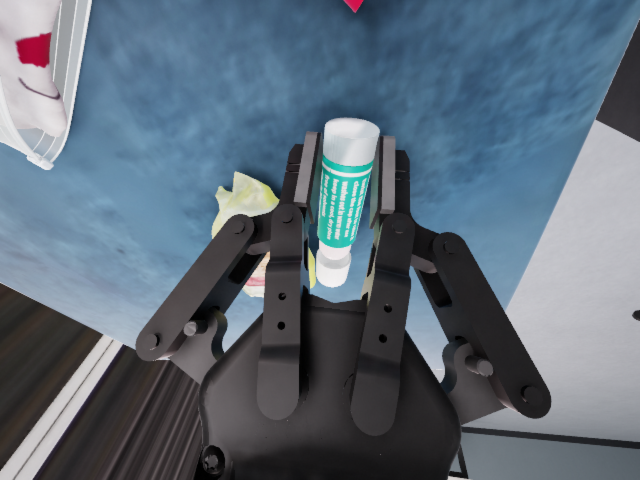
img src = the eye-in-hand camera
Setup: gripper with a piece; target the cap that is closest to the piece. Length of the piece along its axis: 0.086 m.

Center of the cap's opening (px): (334, 255)
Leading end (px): (334, 250)
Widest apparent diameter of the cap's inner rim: 30 px
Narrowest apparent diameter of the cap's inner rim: 22 px
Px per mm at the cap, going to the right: 1.3
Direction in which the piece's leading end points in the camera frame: [-0.06, 0.70, 0.72]
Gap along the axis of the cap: 8 mm
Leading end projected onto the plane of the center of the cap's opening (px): (333, 257)
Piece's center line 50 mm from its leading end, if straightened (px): (341, 191)
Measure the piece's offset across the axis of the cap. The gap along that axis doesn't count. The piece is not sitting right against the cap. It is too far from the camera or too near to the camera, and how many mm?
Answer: Too near to the camera, by 2 mm.
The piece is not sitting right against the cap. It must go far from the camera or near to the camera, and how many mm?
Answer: Far from the camera, by 2 mm.
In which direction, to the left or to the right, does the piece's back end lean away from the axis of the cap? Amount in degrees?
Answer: Right, 0.7 deg
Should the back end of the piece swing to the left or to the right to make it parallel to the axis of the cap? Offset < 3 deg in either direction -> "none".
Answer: none
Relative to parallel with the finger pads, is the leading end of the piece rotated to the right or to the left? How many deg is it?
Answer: Left, 3.0 deg
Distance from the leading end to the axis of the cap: 2 mm
